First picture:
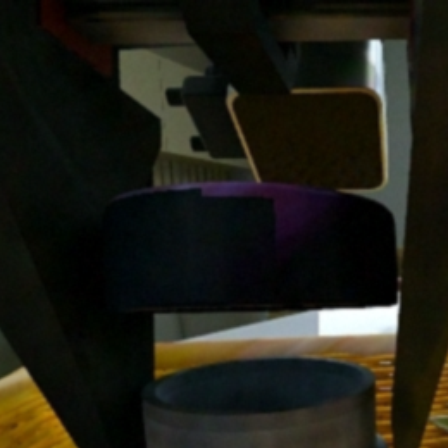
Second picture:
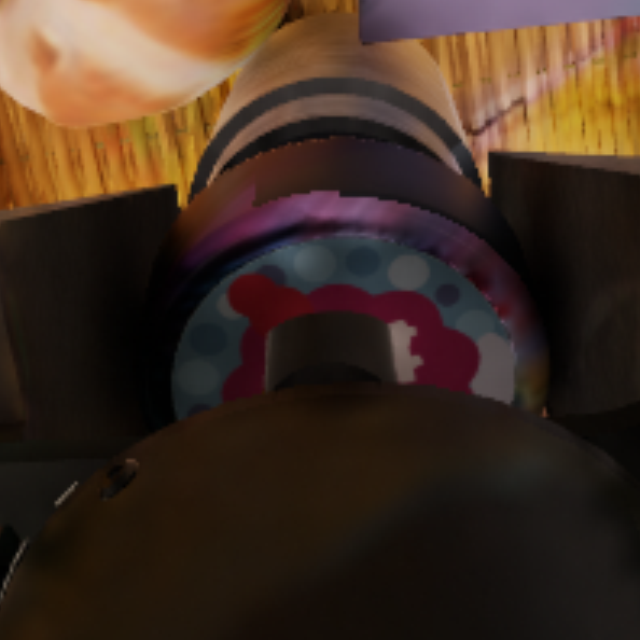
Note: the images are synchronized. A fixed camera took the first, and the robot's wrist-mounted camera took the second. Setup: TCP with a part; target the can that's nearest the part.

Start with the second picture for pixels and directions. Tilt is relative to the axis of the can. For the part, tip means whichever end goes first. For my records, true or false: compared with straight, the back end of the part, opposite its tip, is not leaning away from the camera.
False

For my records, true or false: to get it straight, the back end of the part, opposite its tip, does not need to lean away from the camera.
True

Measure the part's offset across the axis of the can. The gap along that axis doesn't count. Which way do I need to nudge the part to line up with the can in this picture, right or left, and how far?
Left, 0.8 mm

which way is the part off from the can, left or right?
right

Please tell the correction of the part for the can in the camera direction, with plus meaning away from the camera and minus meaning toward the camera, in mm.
-3.1 mm

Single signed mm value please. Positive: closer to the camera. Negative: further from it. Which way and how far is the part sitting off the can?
-3.1
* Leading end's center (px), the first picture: (262, 309)
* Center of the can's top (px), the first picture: (264, 379)
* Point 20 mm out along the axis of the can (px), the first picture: (258, 267)
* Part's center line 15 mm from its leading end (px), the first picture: (259, 226)
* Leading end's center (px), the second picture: (340, 313)
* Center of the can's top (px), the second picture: (336, 257)
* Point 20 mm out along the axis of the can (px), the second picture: (334, 314)
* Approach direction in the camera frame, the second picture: [-0.02, -0.32, 0.95]
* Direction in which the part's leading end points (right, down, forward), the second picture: [-0.05, -0.45, 0.89]
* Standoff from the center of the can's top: 12.3 mm
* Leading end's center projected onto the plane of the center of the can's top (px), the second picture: (341, 279)
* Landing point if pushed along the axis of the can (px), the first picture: (266, 375)

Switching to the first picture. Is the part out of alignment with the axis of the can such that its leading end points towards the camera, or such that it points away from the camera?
Towards

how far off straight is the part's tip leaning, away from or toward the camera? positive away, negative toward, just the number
-8.1°
